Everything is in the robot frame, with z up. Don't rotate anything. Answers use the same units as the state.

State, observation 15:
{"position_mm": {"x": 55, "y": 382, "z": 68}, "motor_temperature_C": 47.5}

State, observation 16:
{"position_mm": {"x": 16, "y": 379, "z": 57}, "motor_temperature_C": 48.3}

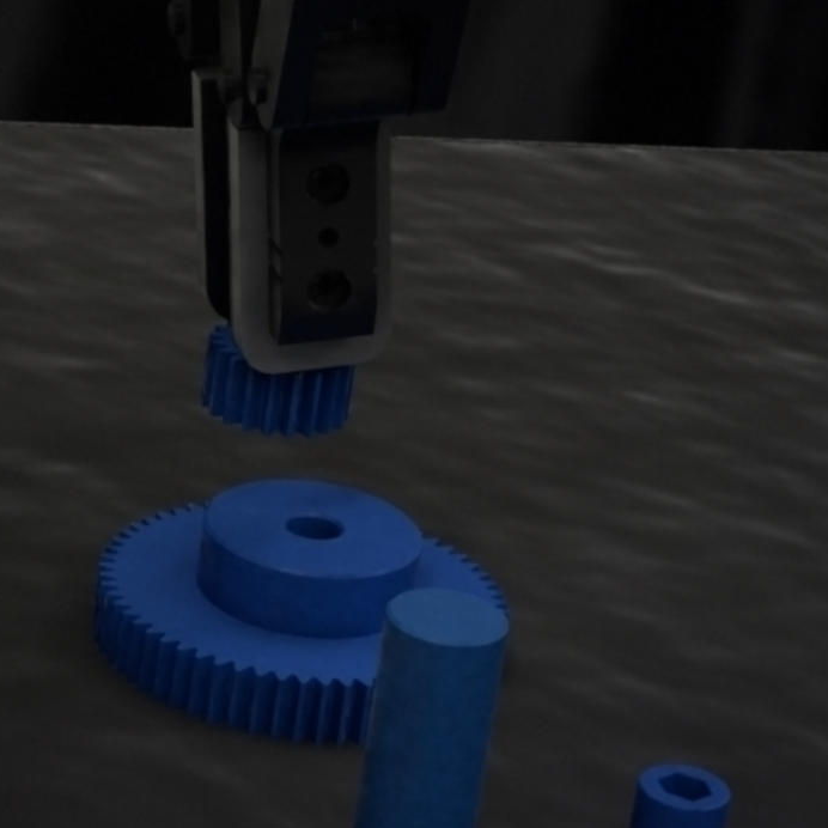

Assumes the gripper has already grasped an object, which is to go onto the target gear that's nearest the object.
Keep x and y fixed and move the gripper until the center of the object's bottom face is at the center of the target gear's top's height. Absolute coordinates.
{"x": 16, "y": 379, "z": 40}
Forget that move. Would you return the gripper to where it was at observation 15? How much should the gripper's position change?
{"x": 39, "y": 3, "z": 11}
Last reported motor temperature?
48.3 C
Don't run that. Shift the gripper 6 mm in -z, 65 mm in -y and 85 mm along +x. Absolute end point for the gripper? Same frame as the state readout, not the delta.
{"x": 101, "y": 314, "z": 51}
